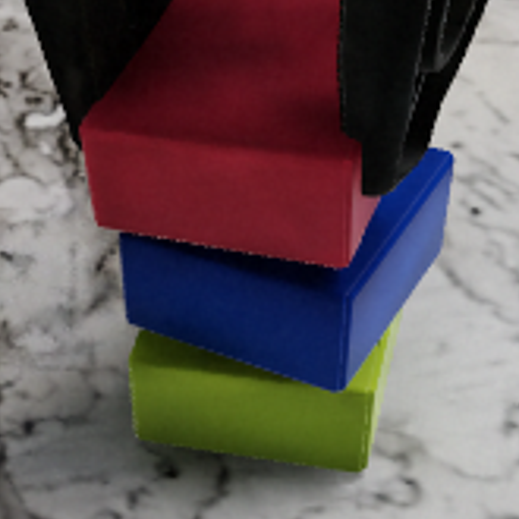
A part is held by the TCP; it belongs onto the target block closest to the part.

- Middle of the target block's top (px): (284, 190)
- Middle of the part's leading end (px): (258, 167)
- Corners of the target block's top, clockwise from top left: (229, 97), (461, 148), (350, 302), (111, 231)
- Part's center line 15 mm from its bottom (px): (253, 61)
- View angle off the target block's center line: 52°
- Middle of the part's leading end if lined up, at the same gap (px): (285, 171)
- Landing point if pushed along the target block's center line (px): (257, 186)
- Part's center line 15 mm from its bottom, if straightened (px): (259, 56)
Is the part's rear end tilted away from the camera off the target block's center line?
No
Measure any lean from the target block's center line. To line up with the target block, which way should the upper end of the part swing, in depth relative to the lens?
Away from the lens
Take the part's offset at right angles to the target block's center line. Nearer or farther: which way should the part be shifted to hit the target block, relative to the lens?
Nearer
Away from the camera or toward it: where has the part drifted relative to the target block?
Away from it
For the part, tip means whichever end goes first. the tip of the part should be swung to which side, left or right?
left
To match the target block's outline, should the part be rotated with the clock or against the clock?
with
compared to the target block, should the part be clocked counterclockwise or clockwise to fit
clockwise
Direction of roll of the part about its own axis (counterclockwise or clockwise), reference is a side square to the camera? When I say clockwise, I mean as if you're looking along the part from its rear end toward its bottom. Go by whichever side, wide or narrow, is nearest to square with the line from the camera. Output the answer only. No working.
Clockwise
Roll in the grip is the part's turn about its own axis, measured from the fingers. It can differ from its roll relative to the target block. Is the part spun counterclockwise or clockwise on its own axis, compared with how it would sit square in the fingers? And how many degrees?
Counterclockwise, 1°
